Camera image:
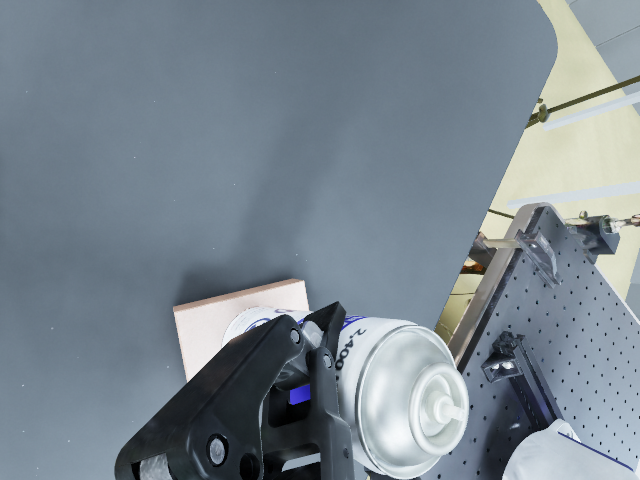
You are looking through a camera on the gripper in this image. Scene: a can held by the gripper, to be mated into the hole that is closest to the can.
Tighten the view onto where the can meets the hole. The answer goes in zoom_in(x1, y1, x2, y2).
zoom_in(150, 110, 520, 480)
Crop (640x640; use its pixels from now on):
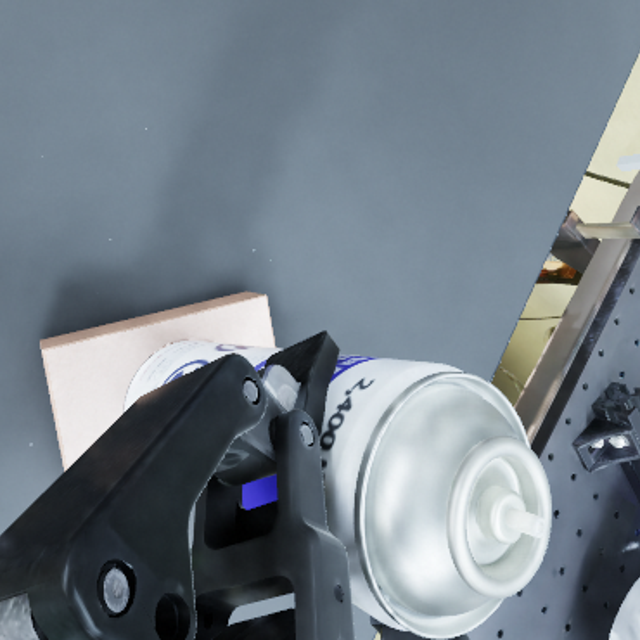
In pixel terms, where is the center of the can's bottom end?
[184, 405]
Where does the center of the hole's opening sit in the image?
[190, 401]
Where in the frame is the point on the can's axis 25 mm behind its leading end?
[206, 413]
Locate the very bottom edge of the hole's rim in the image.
[189, 464]
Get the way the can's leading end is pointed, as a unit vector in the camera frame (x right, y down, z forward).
[-0.53, 0.13, 0.84]
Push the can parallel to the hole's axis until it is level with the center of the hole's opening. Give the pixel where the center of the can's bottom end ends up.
[169, 391]
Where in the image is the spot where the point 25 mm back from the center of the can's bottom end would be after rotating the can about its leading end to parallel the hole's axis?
[199, 419]
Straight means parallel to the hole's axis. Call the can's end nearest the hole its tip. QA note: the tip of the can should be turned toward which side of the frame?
Right
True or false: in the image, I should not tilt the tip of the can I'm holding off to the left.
True
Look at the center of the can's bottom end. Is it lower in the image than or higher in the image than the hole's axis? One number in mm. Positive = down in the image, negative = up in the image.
-5.9
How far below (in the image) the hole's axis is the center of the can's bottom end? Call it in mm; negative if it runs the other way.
-5.9
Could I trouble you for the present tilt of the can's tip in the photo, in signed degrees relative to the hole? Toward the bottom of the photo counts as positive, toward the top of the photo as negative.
+5°
